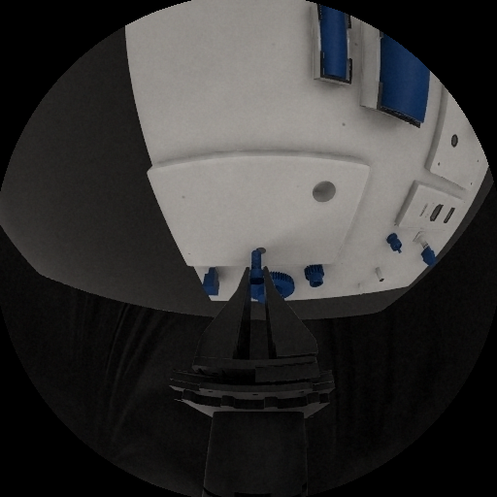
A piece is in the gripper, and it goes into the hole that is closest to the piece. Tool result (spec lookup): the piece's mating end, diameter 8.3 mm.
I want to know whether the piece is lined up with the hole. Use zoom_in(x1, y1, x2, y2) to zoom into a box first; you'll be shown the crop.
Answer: zoom_in(190, 210, 290, 310)
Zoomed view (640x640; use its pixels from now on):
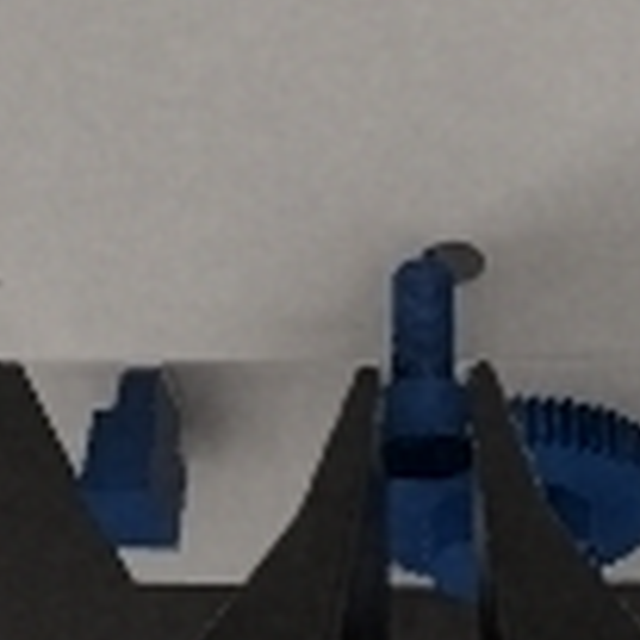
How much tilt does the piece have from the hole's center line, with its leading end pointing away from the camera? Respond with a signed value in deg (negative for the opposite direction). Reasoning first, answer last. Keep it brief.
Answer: If it were straight, the piece would be seen about 50° from end-on
It's seen about 52° from end-on
Its rear end leans 52 - 50 = 2° farther from the camera, so its leading end points closer to the camera
Answer: -2
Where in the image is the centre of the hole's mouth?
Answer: [451, 264]
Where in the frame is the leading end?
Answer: [423, 275]
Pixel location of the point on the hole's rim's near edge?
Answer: [451, 242]
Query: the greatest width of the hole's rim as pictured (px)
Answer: 66 px
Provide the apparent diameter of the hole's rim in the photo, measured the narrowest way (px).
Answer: 43 px
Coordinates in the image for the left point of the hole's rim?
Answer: [418, 265]
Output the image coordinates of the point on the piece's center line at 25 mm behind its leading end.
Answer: [425, 434]
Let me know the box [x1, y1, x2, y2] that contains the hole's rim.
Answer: [418, 242, 484, 285]
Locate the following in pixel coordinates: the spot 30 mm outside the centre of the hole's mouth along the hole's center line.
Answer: [456, 454]
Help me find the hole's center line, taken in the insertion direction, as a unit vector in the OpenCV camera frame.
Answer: [0.02, -0.75, 0.66]
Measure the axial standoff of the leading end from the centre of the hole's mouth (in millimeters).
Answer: 0.6 mm
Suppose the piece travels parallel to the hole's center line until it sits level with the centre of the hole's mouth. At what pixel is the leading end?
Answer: [423, 272]
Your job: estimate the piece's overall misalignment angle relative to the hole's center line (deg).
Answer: 2°
